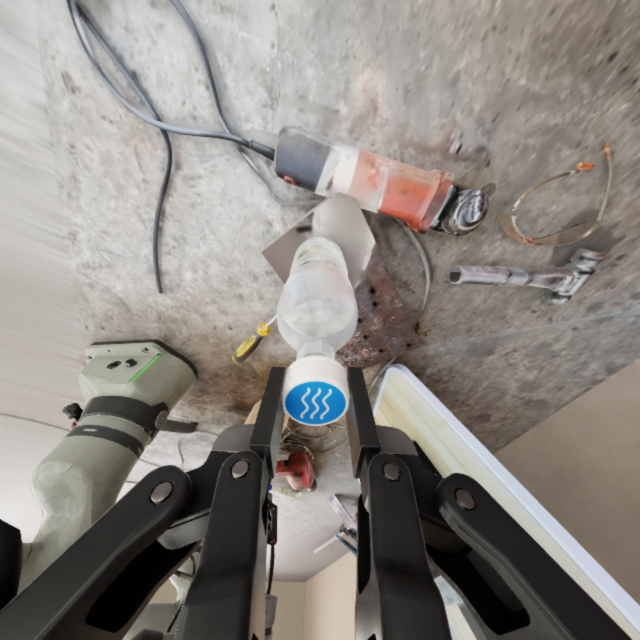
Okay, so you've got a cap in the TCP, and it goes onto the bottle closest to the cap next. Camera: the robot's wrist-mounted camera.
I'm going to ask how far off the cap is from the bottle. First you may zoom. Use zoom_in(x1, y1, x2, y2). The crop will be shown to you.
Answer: zoom_in(220, 260, 380, 420)
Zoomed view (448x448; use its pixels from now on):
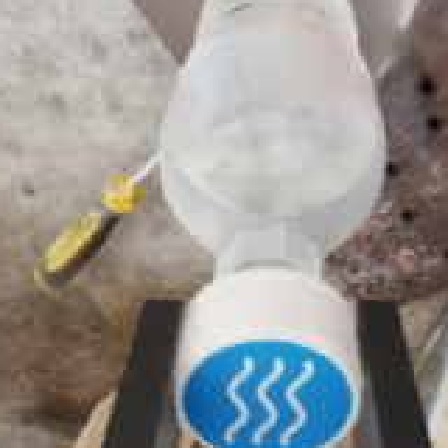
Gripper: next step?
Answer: Swing the cap's tail end 6° away from the viewer, pivoting on its leading end. Move the cap 17 mm away from the viewer. Then slide it straight on.
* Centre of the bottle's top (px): (268, 294)
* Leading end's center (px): (269, 339)
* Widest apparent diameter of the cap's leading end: 179 px
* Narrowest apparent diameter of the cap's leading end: 135 px
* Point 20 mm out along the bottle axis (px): (267, 366)
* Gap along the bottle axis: 28 mm
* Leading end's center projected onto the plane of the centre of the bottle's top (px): (270, 238)
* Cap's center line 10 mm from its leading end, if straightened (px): (268, 388)
